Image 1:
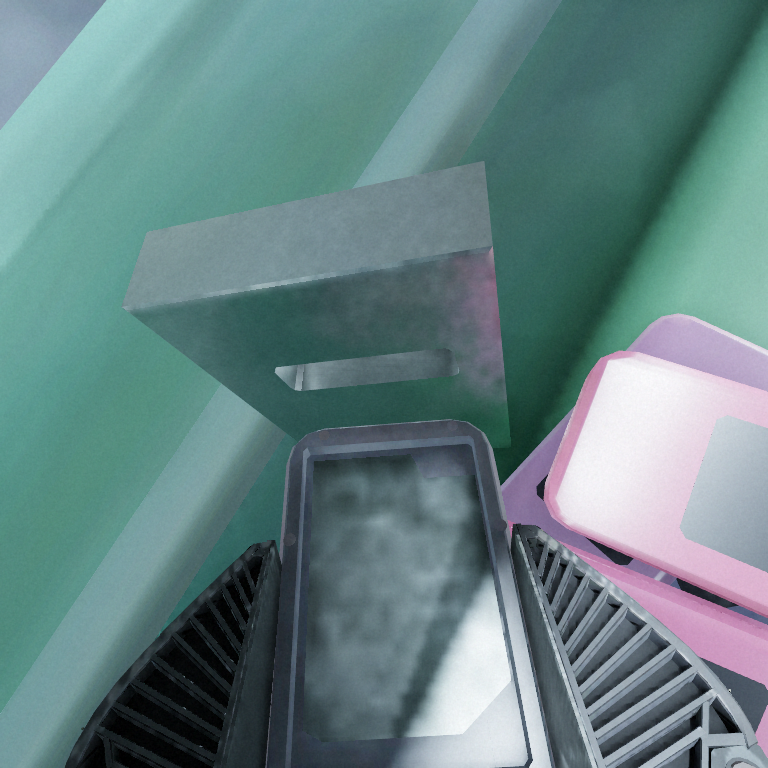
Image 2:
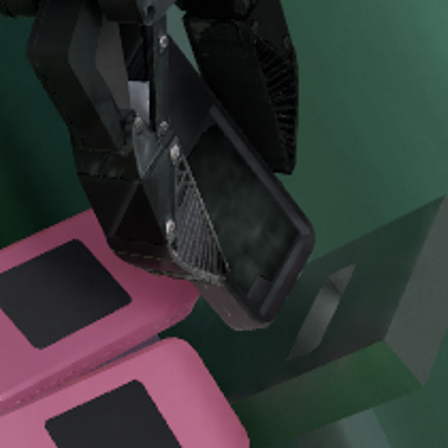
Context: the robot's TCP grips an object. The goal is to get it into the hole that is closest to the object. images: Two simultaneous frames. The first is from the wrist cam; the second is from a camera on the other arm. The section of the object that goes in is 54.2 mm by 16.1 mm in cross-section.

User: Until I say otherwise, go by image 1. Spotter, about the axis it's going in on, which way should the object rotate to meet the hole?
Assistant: Counterclockwise

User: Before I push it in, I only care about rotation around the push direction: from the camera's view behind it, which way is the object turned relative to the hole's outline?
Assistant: Clockwise

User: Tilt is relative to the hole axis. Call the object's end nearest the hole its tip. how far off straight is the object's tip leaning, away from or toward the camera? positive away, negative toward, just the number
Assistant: +10°

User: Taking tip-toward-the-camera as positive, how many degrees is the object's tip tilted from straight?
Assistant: -10 degrees

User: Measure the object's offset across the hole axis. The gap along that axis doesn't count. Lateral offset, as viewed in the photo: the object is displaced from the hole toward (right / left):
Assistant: Right

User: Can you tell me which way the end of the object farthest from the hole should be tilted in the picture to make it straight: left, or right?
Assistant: Left

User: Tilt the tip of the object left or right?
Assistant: Right
